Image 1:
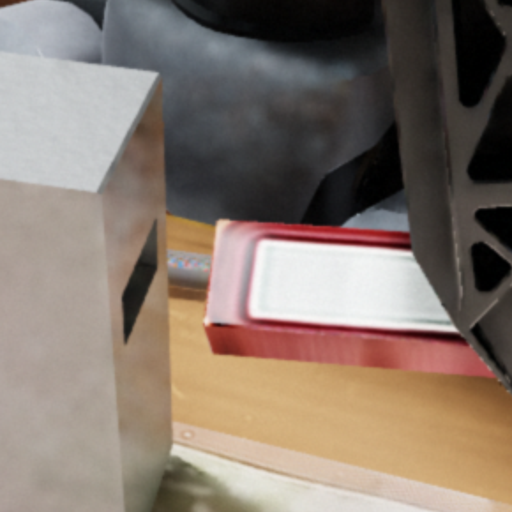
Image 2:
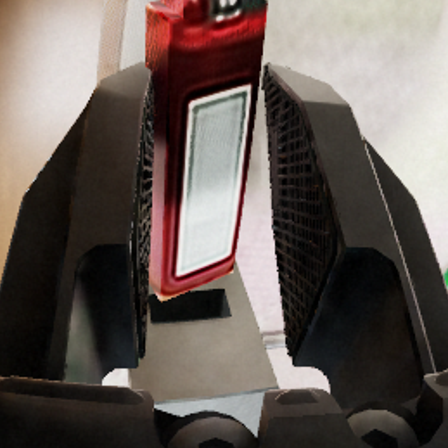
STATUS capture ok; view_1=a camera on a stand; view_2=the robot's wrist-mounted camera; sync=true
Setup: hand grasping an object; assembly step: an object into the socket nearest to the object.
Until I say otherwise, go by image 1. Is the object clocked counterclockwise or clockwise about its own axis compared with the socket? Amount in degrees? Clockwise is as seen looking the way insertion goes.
19° counterclockwise
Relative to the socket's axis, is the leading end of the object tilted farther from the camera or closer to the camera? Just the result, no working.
farther
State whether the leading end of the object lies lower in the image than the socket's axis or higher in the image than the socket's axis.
higher
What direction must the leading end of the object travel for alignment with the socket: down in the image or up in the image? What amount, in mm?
0.7 mm down
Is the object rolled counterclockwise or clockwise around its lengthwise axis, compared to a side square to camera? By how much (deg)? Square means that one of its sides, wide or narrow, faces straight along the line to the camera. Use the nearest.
30° clockwise
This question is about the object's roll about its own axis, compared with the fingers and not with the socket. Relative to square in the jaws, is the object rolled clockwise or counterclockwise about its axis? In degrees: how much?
27° counterclockwise
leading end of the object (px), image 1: (209, 286)
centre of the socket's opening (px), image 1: (140, 280)
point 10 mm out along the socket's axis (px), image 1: (203, 289)
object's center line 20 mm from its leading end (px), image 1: (337, 294)
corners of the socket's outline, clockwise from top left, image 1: (156, 216), (158, 266), (124, 347), (121, 296)
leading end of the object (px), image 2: (188, 275)
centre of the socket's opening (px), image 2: (189, 306)
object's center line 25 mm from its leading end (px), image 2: (193, 195)
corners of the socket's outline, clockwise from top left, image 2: (147, 294), (224, 287), (232, 316), (151, 324)
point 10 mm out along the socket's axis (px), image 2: (190, 276)
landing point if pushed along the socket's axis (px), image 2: (186, 307)
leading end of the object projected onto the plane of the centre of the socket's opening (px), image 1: (141, 276)
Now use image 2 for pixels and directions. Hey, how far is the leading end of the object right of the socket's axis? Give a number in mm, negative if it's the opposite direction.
-0.5
